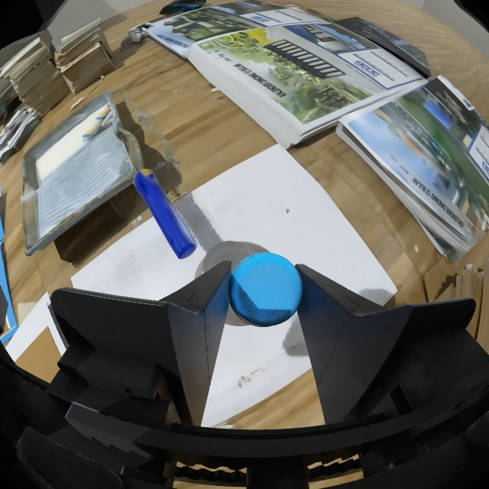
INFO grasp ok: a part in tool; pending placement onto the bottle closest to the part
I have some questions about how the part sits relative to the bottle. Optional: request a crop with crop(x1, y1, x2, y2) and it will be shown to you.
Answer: crop(140, 170, 370, 400)
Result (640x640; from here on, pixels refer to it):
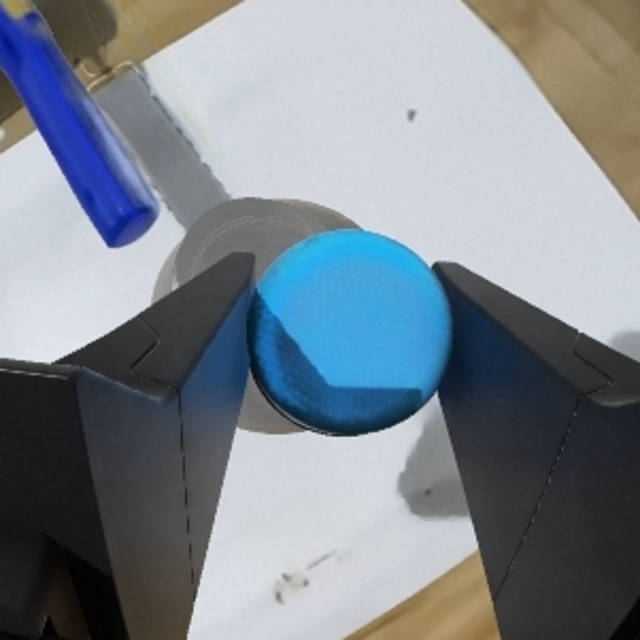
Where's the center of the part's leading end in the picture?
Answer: (341, 343)
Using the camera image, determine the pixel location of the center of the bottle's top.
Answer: (248, 266)
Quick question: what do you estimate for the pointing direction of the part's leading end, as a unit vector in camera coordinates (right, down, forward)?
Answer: [-0.05, 0.34, 0.94]
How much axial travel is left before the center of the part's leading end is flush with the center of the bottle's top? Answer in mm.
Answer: Can't tell exactly from nearly end-on: about 0 to 12 mm. A look from the side would settle it.
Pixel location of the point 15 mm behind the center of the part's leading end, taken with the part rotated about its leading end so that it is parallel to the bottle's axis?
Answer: (346, 335)
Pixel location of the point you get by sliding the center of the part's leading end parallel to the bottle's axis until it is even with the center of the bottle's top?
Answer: (340, 344)
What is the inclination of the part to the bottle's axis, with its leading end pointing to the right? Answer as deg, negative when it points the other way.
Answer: -4
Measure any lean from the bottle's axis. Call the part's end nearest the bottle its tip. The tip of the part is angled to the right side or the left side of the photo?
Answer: It is angled to the left side.
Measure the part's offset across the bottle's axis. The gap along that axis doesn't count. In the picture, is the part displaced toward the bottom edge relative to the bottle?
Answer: Yes
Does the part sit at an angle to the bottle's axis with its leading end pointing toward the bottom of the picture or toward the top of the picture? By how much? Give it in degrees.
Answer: Down, 3 degrees
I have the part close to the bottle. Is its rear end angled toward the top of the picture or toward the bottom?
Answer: Top
